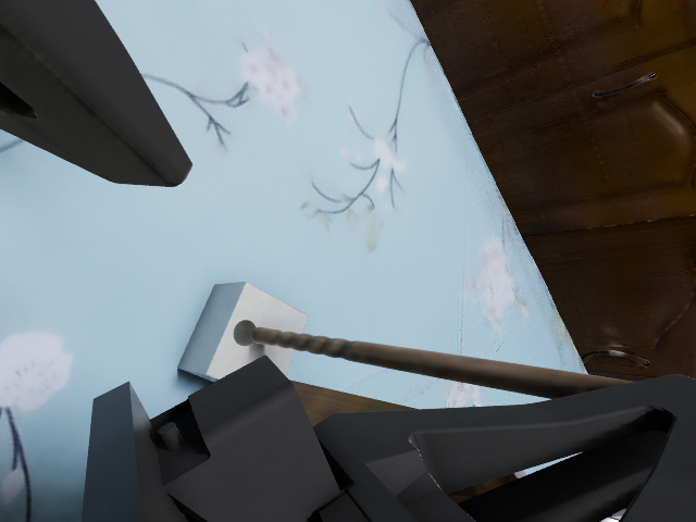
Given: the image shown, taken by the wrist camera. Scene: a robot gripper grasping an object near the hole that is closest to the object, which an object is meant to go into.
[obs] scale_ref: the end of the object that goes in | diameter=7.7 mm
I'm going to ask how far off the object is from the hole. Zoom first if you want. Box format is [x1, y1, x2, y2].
[220, 290, 330, 400]
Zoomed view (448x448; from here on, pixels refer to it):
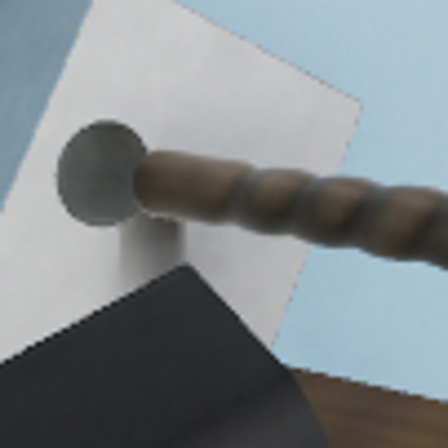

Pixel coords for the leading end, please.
(157, 181)

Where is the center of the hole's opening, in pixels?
(104, 174)

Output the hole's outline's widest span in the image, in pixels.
109 px

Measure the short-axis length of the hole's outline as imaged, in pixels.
96 px

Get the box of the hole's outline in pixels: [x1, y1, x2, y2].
[55, 120, 152, 228]

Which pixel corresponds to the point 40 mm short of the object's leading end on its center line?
(366, 216)

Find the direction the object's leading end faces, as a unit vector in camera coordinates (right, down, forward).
[-0.66, 0.03, 0.75]

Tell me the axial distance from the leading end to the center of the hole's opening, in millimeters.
1 mm

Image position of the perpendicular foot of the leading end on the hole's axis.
(110, 174)

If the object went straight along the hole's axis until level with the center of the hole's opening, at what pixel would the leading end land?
(151, 180)

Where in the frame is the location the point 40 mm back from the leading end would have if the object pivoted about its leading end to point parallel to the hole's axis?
(352, 198)

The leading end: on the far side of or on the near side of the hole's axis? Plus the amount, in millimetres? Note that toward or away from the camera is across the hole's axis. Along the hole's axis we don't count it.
Far side, 6 mm

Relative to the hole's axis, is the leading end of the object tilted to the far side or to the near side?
Near side

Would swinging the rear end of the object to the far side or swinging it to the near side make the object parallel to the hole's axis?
Near side

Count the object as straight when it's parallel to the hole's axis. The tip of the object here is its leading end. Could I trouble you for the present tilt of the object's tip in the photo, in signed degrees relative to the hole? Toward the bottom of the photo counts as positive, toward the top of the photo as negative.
-2°

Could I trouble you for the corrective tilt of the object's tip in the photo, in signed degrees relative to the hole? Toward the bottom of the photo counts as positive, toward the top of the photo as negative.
+2°

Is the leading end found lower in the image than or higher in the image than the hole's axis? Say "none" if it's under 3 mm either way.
none

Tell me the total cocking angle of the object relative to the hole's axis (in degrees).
4 deg
